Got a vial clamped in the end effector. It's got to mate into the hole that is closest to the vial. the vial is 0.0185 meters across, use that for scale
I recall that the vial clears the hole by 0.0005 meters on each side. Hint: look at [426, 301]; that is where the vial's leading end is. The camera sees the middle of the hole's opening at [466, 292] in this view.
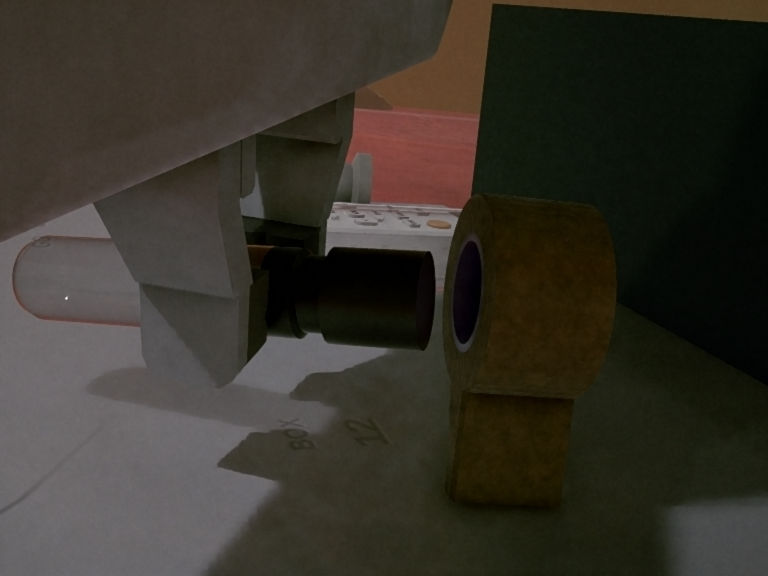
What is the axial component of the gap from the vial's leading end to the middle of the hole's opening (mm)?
7.6 mm
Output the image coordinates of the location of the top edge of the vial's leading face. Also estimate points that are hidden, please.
[429, 250]
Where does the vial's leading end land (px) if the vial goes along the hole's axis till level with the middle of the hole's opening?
[466, 304]
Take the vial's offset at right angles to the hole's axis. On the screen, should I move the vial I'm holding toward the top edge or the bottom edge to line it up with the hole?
top
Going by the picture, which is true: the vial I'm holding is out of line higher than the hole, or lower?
lower
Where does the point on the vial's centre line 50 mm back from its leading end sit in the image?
[180, 285]
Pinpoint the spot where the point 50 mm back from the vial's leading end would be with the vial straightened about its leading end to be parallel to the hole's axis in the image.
[148, 277]
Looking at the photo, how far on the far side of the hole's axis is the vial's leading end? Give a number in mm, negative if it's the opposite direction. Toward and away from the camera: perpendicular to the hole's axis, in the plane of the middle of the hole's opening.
-0.4
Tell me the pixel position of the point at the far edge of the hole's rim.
[453, 291]
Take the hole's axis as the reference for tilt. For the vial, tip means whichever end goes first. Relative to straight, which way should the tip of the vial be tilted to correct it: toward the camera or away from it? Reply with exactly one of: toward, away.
away
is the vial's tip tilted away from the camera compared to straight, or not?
no
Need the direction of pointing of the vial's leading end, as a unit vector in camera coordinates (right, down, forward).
[0.97, 0.06, -0.24]
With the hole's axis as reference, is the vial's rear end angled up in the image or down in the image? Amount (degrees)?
down, 1 degree
